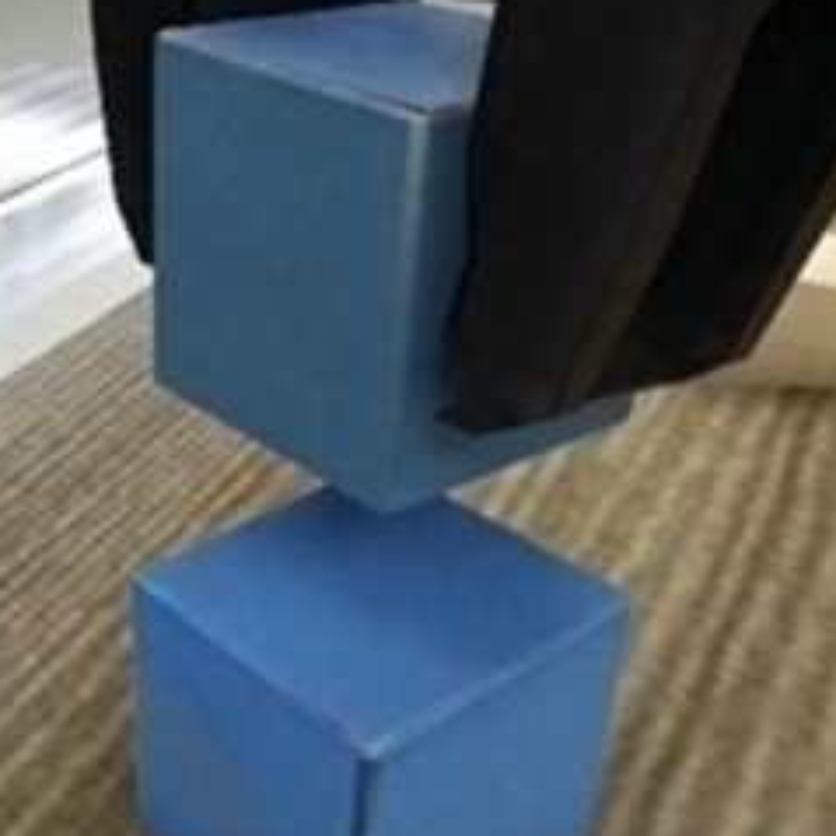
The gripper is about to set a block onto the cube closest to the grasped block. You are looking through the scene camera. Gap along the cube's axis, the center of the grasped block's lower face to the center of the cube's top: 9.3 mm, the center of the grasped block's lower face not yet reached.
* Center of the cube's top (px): (376, 581)
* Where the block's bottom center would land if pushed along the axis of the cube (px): (381, 494)
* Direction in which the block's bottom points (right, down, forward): [-0.04, 0.86, 0.50]
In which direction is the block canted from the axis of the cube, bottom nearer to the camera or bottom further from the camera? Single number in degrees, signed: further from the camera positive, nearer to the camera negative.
-1
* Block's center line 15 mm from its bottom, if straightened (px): (401, 233)
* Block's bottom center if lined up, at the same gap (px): (384, 481)
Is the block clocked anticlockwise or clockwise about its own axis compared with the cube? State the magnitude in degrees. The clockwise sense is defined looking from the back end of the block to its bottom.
0 degrees
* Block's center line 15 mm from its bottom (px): (405, 232)
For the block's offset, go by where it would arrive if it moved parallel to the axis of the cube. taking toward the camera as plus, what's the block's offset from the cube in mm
-14.0 mm
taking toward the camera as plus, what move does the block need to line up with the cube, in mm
+14.0 mm
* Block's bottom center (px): (388, 401)
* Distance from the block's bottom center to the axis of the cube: 14.0 mm
